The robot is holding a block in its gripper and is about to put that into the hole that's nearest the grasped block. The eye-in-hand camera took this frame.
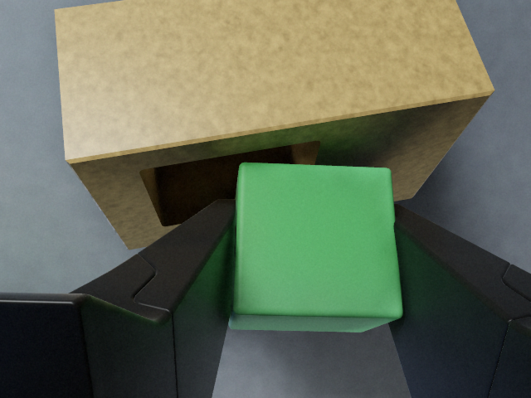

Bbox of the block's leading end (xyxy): [236, 154, 391, 205]
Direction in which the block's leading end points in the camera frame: [0.01, -0.94, 0.34]
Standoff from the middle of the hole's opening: 2.4 mm
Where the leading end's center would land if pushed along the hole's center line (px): (303, 172)

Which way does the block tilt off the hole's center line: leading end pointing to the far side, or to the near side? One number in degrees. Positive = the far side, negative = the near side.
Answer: -1.2

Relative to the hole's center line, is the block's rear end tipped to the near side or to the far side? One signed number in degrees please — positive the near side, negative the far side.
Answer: -1.2

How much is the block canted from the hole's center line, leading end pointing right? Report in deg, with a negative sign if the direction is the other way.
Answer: 12.6

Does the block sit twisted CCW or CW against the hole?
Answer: It sits twisted 3.1° CW.

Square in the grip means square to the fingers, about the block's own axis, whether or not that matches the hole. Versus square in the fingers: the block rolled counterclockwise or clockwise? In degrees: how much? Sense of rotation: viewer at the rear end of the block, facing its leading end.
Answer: Clockwise, 4.7°

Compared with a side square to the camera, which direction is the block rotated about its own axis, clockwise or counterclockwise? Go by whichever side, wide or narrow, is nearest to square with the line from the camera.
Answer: Clockwise
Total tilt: 12.7°
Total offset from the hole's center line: 15.3 mm
